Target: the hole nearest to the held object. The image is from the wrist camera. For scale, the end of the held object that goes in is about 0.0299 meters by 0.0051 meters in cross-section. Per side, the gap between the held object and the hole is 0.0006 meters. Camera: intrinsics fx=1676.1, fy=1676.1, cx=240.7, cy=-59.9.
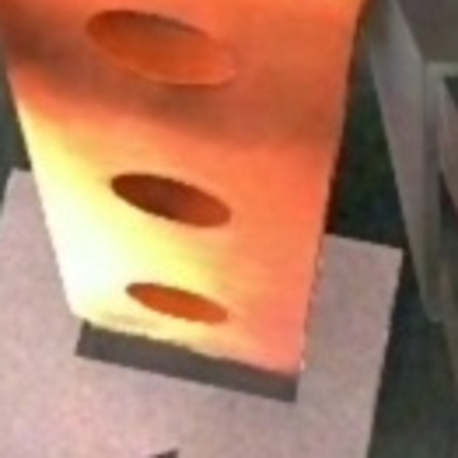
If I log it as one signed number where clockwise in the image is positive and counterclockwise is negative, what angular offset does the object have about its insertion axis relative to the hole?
2.4°

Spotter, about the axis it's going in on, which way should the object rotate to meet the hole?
Counterclockwise

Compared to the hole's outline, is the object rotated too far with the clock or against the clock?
with
